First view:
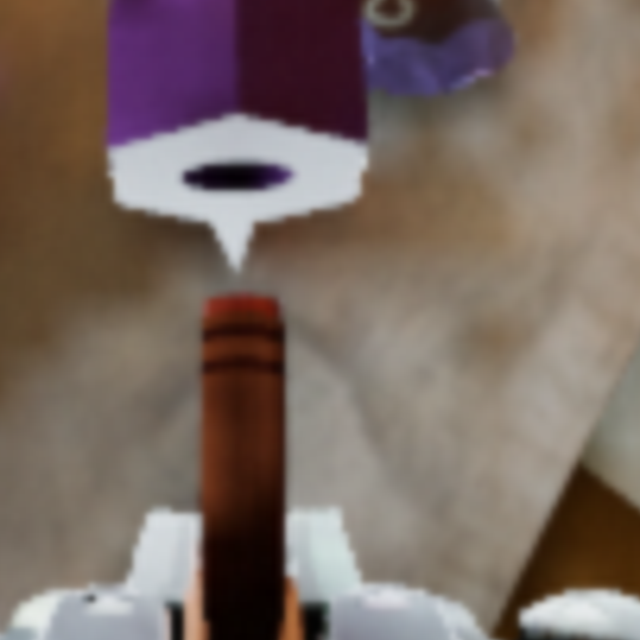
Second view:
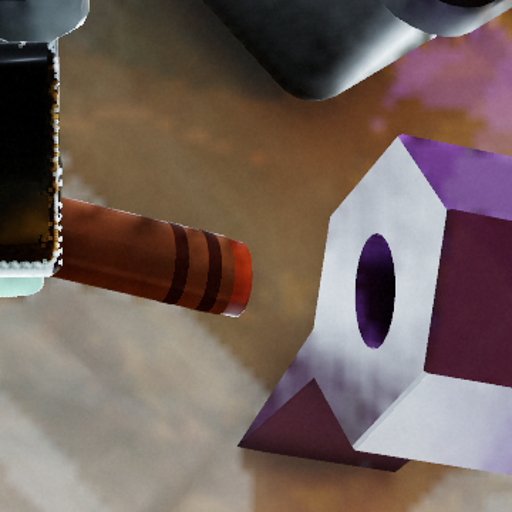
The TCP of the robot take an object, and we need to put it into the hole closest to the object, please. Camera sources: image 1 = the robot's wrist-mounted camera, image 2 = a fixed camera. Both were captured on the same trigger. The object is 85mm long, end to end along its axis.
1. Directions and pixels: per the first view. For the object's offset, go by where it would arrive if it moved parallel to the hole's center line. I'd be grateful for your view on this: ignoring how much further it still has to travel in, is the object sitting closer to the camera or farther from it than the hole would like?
farther

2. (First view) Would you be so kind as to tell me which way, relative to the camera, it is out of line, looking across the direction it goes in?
Away from the camera

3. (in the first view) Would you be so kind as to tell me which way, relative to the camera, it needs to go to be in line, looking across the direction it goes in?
Toward the camera

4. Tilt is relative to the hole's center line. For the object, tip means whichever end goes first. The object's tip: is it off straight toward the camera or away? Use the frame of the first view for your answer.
Away, by 4°.

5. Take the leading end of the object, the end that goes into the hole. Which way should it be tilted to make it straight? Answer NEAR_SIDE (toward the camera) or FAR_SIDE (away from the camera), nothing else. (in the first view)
NEAR_SIDE

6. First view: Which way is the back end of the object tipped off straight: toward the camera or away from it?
The back end is tipped toward the camera.
